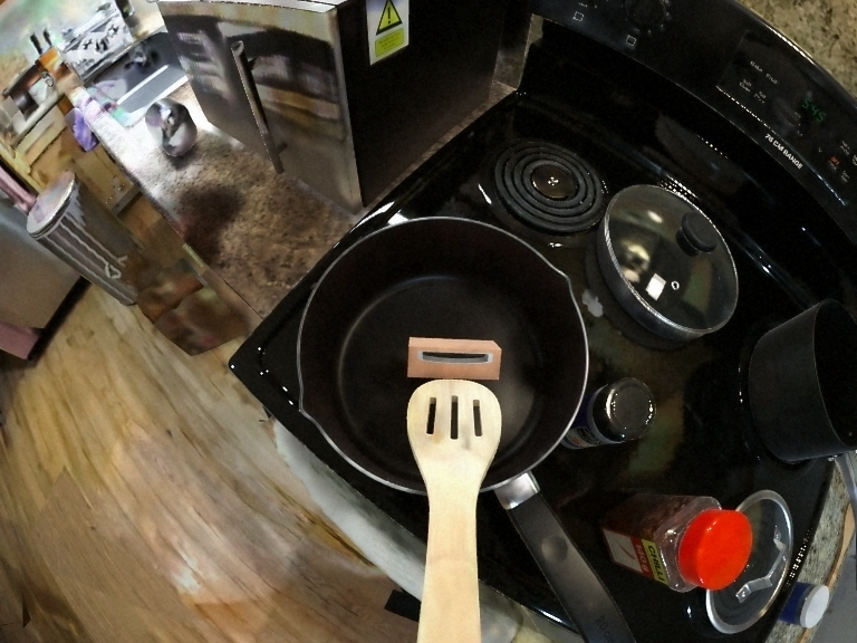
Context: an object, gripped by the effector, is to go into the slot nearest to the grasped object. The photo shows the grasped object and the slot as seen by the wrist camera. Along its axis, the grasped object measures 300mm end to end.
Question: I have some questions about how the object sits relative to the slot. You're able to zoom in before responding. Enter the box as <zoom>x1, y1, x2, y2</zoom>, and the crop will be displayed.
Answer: <zoom>330, 260, 650, 580</zoom>
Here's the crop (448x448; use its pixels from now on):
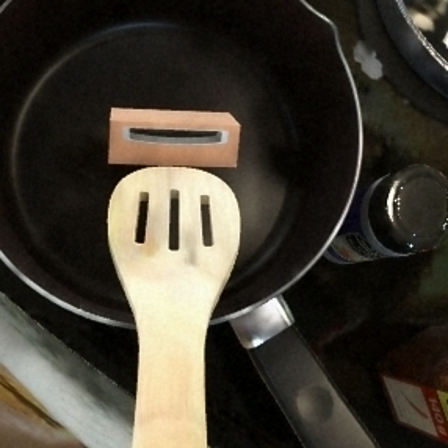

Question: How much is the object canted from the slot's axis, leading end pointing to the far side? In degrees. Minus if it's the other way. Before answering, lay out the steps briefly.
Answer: Leading end at x=175, y=170
50 mm back along its center line: x=174, y=228
If it were straight, that would be at x=186, y=207
The difference has a component of 17.3 px to the far side
At about 2.13 px/mm, that's 17.3 / 2.13 = 8.1 mm
Its tail end leans asin(8.1 / 50) = 9° that way, so its leading end points to the near side
Answer: -9

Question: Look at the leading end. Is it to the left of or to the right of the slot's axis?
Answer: left

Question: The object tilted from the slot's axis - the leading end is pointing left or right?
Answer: right

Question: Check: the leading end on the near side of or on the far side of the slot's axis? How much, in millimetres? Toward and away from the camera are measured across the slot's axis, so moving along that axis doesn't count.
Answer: 16.7 mm to the far side
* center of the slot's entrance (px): x=175, y=136
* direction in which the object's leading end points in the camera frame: [0.07, -0.35, 0.93]
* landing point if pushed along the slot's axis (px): x=175, y=170
